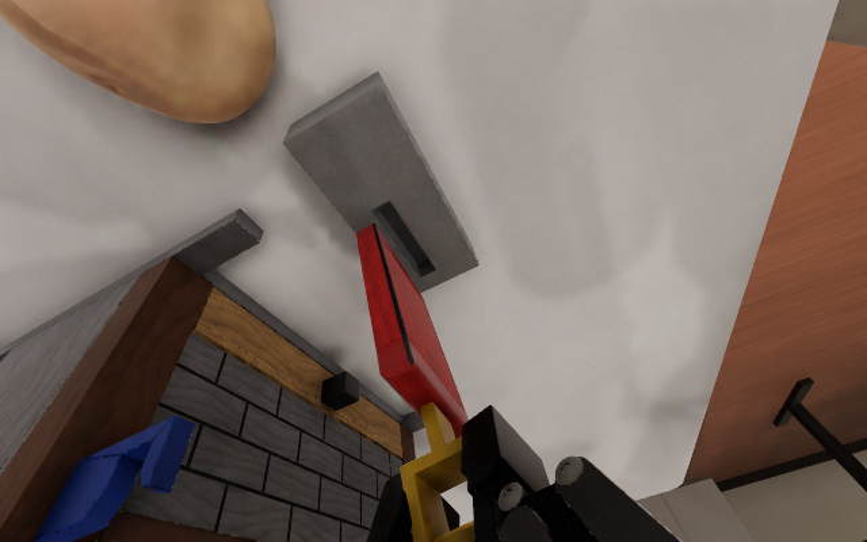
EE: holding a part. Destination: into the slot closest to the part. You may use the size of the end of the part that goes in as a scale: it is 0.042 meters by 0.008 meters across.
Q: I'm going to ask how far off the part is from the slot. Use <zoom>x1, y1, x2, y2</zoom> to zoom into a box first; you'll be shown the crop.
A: <zoom>190, 12, 720, 542</zoom>
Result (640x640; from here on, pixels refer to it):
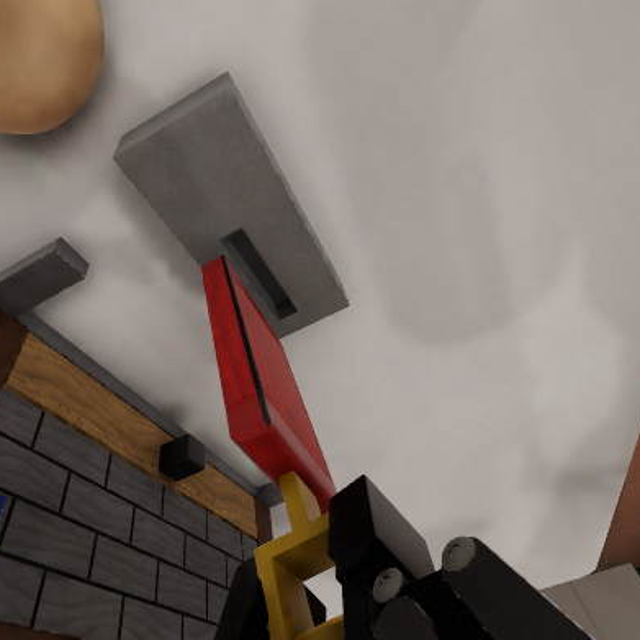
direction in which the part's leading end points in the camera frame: [-0.25, -0.55, 0.79]
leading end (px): (244,307)
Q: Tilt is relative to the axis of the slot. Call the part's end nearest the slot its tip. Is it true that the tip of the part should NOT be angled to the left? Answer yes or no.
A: yes
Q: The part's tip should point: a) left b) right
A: b
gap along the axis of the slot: 1.48 cm
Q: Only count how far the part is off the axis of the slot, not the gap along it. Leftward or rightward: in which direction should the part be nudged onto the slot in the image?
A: Rightward
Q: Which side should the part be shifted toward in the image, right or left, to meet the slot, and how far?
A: Right, 7.3 mm
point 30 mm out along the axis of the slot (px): (271,335)
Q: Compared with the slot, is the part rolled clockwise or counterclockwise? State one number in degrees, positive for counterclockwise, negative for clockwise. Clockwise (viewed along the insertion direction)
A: -3.0
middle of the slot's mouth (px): (261,278)
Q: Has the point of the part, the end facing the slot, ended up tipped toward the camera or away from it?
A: Away from it
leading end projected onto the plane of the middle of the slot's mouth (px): (241,281)
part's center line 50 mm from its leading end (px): (277,421)
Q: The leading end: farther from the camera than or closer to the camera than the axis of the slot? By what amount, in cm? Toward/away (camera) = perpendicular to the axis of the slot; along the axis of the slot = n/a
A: farther, 0.01 cm
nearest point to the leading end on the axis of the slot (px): (266,304)
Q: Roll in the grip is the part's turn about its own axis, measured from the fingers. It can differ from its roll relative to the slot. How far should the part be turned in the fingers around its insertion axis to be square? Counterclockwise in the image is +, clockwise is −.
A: 15.4°
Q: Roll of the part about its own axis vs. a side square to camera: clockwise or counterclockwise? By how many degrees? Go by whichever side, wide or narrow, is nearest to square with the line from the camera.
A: counterclockwise, 14.5 degrees
